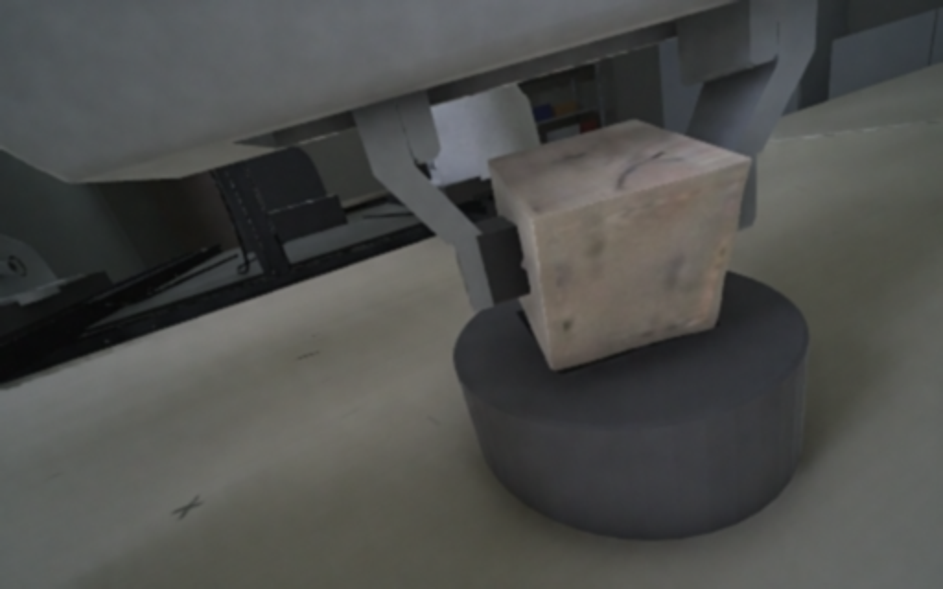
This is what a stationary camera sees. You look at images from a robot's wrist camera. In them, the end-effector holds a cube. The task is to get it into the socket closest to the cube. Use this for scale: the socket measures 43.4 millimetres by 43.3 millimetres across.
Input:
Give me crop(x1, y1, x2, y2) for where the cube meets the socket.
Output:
crop(320, 40, 770, 490)
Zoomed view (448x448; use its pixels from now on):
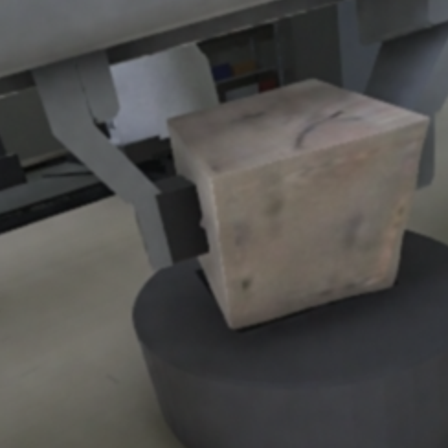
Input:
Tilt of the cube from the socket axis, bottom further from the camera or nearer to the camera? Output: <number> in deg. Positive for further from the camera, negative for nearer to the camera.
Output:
14
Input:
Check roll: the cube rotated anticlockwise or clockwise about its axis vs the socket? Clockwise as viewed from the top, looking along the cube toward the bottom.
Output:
clockwise
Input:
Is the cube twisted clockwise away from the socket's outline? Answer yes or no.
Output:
Yes
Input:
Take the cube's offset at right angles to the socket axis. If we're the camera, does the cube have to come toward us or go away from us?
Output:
away from us
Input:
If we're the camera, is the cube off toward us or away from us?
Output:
toward us
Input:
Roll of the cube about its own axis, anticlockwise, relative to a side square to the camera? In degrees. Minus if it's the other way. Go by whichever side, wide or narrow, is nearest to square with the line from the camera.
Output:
23
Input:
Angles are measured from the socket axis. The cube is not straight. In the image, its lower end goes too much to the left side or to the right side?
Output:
left
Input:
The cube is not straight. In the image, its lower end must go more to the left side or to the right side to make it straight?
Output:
right
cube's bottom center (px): [276, 261]
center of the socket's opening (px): [279, 275]
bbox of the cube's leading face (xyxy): [189, 209, 394, 332]
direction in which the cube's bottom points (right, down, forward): [0.22, 0.79, 0.58]
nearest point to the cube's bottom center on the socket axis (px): [275, 249]
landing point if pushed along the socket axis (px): [280, 289]
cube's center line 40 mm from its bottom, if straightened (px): [253, 112]
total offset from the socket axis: 8.4 mm
